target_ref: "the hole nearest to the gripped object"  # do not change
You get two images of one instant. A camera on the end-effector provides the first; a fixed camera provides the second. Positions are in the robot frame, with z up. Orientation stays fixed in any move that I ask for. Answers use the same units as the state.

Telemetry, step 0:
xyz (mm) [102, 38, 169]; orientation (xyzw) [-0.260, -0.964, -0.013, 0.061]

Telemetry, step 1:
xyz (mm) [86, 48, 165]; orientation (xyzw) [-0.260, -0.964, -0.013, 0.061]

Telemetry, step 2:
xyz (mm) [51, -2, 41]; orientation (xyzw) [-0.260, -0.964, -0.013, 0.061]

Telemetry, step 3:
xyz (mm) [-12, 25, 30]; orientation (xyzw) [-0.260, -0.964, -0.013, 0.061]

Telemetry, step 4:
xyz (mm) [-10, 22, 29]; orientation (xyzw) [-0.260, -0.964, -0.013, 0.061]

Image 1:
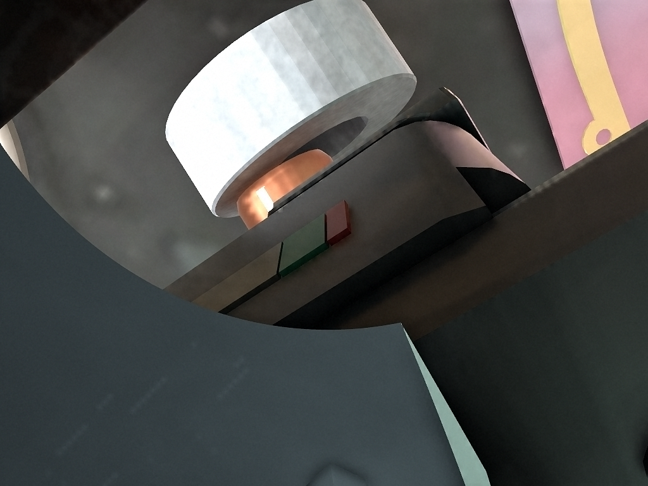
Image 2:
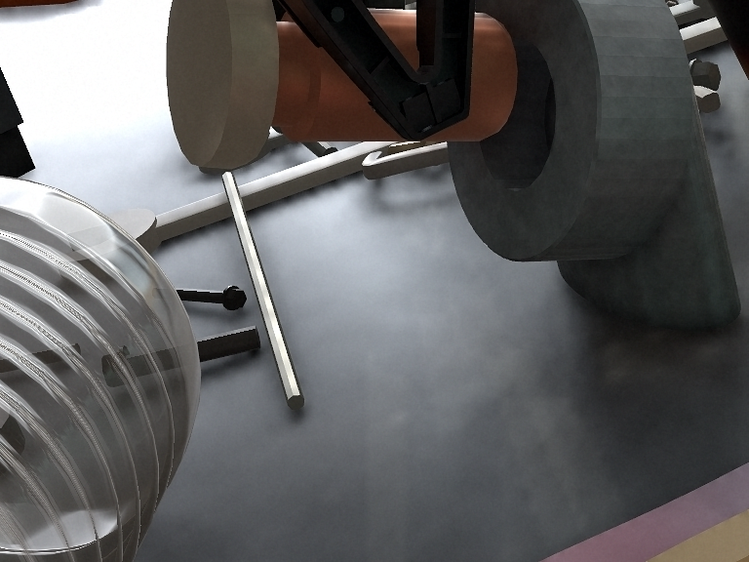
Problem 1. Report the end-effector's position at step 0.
[102, 38, 169]
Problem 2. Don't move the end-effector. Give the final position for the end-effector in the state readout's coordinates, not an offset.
[-10, 22, 29]
